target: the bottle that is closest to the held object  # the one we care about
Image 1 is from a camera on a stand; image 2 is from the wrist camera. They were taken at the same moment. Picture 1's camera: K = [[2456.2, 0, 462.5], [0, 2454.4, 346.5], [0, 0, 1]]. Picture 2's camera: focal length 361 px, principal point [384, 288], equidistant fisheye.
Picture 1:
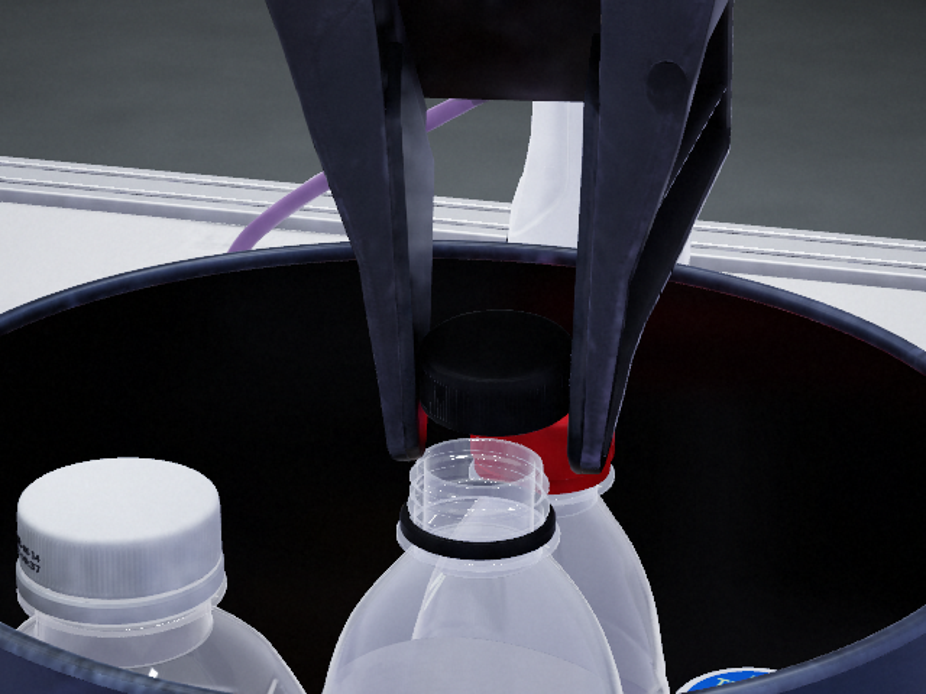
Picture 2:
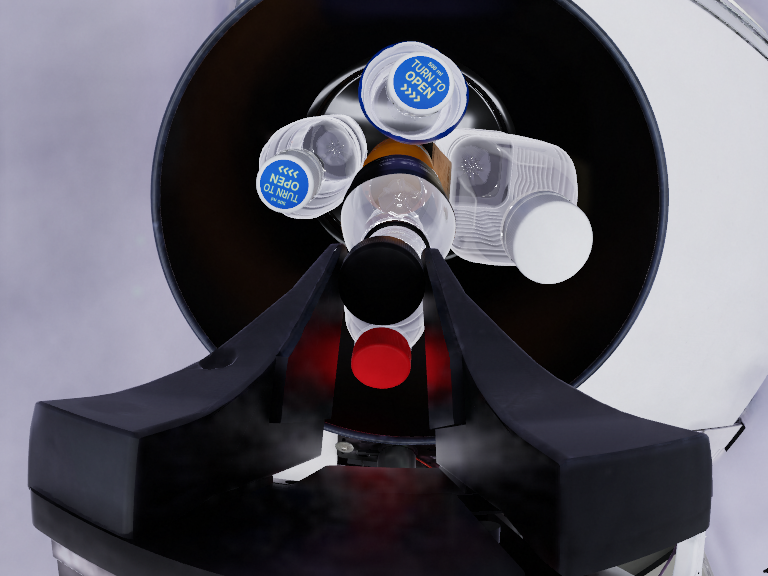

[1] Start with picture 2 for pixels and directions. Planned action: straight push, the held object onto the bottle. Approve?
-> No. Tilt the held object's tail end 8 degrees to the far side, pivoting on its leading end. Shift the held object 4 mm right and 2 mm to the far side. Then guide it straight on.
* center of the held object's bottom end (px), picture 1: [498, 396]
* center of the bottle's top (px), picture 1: [479, 462]
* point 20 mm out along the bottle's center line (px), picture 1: [481, 366]
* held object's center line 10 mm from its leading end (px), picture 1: [497, 351]
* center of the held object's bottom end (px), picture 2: [382, 276]
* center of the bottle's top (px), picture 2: [394, 266]
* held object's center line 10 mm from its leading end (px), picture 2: [381, 285]
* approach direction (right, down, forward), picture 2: [0.06, -0.46, 0.89]
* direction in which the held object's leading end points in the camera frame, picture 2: [0.04, -0.33, 0.94]
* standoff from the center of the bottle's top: 15 mm
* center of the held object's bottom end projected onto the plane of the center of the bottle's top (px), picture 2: [385, 259]
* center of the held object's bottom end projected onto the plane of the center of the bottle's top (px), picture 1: [496, 468]
